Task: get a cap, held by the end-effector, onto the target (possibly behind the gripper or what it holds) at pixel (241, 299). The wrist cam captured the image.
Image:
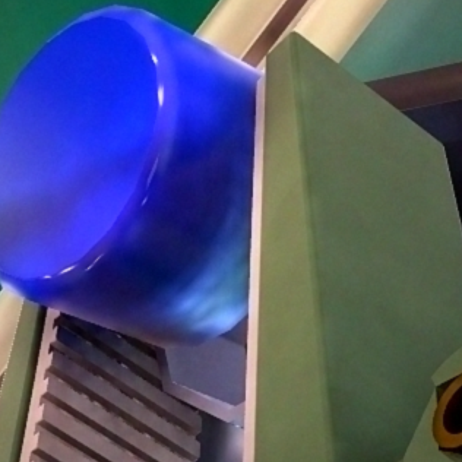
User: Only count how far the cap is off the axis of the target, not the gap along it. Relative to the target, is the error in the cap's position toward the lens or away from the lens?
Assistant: Away from the lens
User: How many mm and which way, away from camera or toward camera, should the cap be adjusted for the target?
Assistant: 8 mm toward the camera.
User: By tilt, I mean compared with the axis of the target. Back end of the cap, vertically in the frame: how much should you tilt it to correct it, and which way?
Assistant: 3°, up
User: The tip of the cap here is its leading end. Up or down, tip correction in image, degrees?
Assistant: Down 3°
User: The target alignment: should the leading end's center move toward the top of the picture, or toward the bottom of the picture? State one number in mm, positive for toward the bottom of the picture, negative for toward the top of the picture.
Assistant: 8
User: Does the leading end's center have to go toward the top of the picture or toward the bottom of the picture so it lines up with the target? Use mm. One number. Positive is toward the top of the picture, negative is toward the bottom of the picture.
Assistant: -8
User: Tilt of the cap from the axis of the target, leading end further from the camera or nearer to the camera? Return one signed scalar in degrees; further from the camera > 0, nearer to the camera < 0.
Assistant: -6
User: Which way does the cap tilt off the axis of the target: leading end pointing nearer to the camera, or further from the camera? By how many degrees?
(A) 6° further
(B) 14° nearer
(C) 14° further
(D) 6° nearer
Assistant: D
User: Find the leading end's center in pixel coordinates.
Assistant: (202, 206)
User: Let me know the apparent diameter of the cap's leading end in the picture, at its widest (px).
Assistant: 291
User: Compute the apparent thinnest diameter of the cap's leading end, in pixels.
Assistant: 185
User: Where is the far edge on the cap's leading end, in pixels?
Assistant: (123, 169)
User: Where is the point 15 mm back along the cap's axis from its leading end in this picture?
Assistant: (107, 165)
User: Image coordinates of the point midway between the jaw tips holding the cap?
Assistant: (227, 229)
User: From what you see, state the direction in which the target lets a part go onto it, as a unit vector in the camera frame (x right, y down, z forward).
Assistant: [0.65, 0.33, 0.68]
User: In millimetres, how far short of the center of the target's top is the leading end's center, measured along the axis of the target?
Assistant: 4 mm
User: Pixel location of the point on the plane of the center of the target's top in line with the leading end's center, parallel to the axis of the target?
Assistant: (224, 218)
